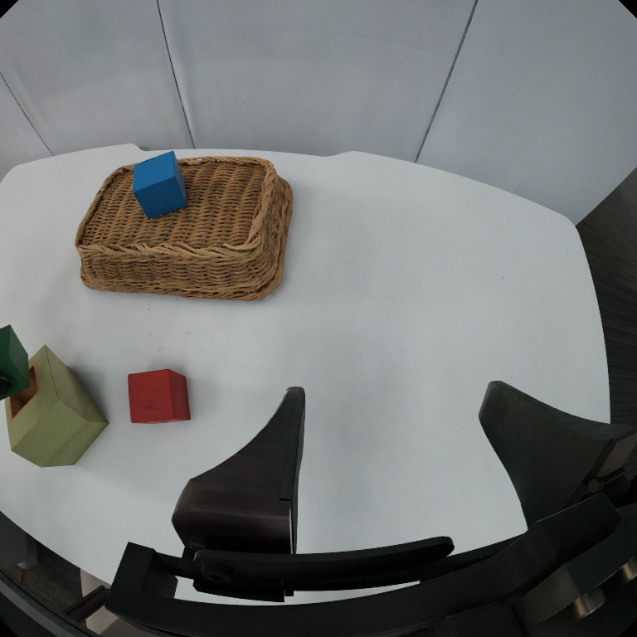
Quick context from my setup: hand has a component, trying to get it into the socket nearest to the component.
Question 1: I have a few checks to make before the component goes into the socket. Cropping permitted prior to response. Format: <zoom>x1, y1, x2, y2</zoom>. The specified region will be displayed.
<zoom>0, 340, 120, 460</zoom>
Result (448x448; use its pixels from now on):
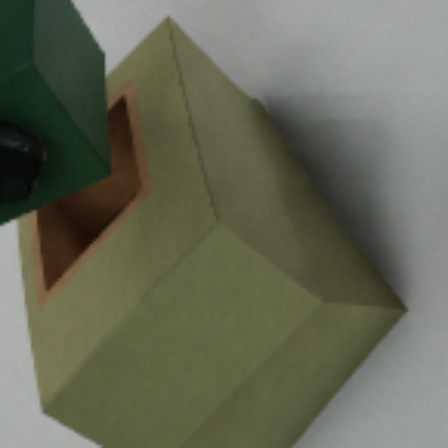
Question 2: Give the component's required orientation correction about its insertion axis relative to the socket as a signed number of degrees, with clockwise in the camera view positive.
-9°
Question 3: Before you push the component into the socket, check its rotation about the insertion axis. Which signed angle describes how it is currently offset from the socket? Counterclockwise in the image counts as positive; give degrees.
-9°
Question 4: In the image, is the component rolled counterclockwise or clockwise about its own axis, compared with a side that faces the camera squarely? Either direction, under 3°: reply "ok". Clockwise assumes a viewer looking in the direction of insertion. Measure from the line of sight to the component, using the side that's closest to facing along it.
Clockwise
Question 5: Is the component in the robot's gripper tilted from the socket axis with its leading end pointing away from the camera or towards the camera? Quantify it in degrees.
Away, 15°
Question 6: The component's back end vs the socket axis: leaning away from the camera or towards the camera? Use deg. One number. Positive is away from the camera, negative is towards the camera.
-15
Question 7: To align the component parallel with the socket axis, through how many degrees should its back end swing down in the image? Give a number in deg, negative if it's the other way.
9
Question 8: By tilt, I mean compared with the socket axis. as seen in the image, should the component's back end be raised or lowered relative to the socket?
it should be lowered.
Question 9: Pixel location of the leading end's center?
(46, 140)
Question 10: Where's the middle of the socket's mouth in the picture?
(84, 189)
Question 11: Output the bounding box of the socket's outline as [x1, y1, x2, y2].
[33, 93, 142, 294]
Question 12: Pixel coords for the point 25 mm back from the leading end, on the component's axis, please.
(7, 86)
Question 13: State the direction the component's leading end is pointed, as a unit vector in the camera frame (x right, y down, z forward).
[-0.20, 0.73, 0.66]
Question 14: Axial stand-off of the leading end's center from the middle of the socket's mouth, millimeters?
21 mm
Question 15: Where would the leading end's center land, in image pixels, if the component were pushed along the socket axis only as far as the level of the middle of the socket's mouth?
(91, 179)
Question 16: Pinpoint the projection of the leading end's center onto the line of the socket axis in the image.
(39, 151)
